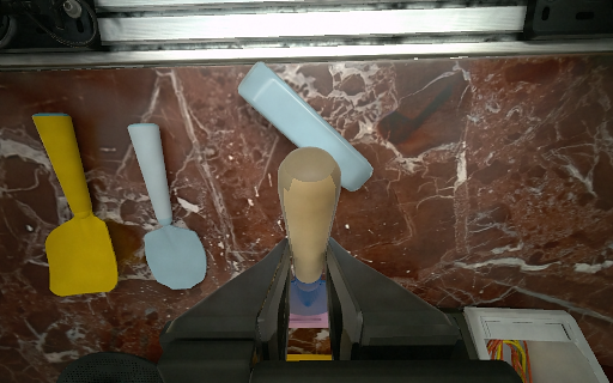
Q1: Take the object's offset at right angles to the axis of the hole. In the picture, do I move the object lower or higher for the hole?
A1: Move it higher in the picture.
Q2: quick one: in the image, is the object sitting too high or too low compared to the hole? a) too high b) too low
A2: b
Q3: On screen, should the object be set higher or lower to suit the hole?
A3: higher
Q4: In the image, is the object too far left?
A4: No
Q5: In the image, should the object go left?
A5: Yes
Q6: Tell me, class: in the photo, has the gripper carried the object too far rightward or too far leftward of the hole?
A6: It has carried it too far rightward.
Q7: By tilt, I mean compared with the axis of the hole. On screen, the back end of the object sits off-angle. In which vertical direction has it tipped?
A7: Down
